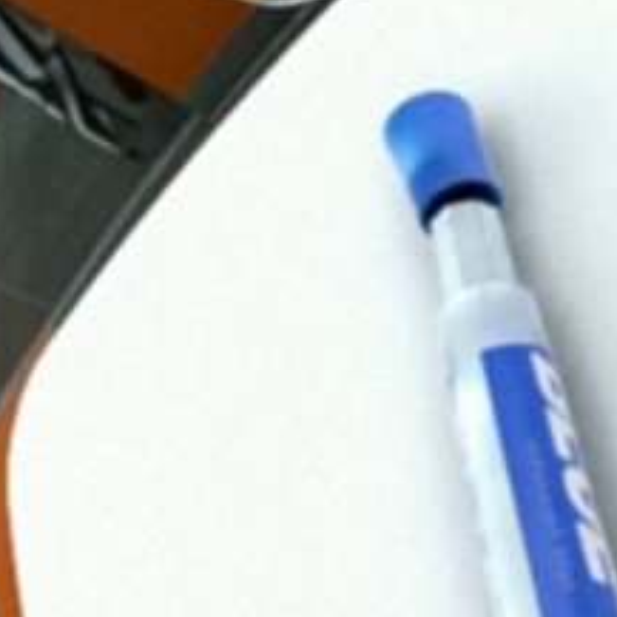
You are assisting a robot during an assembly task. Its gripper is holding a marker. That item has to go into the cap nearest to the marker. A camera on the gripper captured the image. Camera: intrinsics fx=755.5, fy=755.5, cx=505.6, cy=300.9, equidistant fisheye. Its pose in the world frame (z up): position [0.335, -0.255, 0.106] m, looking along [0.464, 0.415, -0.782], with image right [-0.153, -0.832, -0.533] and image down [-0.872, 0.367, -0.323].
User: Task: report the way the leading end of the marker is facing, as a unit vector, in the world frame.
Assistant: [0.99, 0.10, -0.05]
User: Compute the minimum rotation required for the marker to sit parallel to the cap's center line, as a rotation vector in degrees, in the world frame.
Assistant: [1, -3, 5]
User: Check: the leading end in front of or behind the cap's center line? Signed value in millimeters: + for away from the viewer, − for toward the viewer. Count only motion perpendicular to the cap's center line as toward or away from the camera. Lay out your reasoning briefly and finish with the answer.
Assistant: Leading end at (465, 224), cap at (461, 210)
Gap along the axis ≈ 2.1 mm
Pushed straight in, it lands at (461, 216)
Its miss has a component of 5.3 px away from the viewer
Scale that way ≈ 3.52 px/mm
Offset = 5.3 / 3.52 = 1.5 mm
Answer: 1.5
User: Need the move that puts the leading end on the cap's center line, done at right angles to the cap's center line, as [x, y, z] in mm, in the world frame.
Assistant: [0.2, -0.8, 1.3]
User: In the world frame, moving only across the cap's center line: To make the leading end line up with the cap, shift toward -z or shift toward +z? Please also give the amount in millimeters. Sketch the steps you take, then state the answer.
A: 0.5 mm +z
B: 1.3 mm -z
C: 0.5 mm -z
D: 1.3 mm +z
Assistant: Move to the right ≈ 0.2 mm, along [0.18, -0.90, -0.39]
Move away from the viewer ≈ -1.5 mm, along [-0.07, 0.38, -0.92]
z: 0.2 × -0.39 + -1.5 × -0.92 = 1.3 mm
Answer: D
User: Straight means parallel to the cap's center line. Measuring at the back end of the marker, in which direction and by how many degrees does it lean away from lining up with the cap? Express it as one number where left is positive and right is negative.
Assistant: +6°
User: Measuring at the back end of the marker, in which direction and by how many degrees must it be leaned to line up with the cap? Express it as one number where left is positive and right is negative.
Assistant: -6°
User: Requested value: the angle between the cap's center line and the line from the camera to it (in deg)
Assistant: 50
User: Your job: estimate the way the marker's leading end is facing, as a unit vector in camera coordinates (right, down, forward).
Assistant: [-0.21, -0.81, 0.54]
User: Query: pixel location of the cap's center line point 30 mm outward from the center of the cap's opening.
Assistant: (514, 347)
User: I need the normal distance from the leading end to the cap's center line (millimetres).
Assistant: 1.5
